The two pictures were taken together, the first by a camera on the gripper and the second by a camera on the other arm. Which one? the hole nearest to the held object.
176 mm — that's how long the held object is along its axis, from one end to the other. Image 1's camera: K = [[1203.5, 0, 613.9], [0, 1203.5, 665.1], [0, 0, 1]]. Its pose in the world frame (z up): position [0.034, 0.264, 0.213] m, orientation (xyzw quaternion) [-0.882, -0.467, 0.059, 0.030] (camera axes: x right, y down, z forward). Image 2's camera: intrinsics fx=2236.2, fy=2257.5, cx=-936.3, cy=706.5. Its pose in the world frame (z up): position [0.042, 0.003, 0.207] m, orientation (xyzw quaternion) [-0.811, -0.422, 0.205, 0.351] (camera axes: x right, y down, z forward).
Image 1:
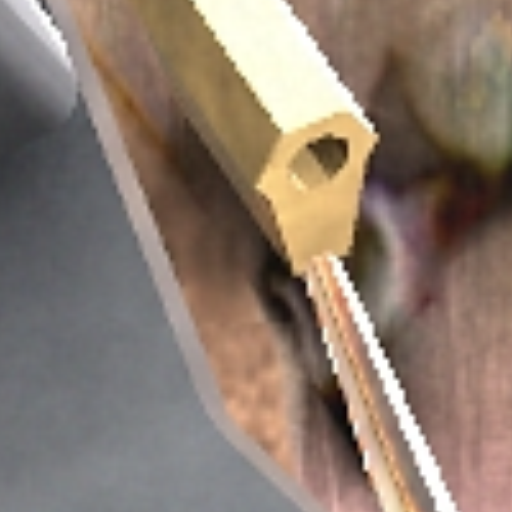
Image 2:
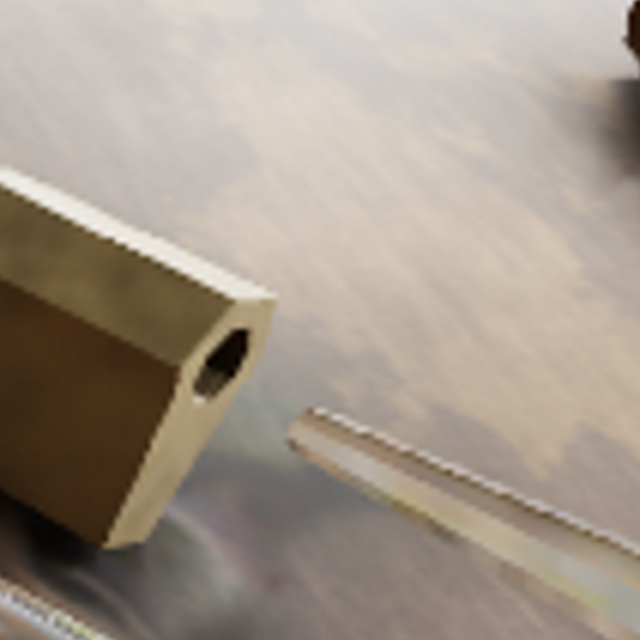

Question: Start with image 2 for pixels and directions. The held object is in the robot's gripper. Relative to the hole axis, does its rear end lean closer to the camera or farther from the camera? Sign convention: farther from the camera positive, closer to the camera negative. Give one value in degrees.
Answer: -13.2
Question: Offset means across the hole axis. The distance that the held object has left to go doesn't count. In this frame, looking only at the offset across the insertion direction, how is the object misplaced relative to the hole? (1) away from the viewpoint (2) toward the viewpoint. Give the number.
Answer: 2
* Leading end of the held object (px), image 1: (321, 266)
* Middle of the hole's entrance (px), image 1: (317, 162)
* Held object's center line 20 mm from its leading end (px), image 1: (362, 372)
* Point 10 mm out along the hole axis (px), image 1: (350, 210)
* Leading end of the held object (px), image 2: (304, 428)
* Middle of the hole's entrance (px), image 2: (221, 366)
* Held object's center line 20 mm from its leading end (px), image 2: (438, 496)
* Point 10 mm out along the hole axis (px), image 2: (288, 400)
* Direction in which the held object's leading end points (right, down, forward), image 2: [-0.38, -0.51, 0.77]
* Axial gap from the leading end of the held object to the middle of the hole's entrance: 17 mm
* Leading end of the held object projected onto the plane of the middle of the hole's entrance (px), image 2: (187, 368)
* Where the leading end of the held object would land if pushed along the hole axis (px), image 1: (265, 183)
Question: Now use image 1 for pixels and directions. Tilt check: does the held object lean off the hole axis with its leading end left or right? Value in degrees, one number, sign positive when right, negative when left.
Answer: 10.8
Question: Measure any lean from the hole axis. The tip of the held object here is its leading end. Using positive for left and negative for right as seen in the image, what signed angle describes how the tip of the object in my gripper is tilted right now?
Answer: -10.8°
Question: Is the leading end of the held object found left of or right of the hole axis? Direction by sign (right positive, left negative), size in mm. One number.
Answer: -9
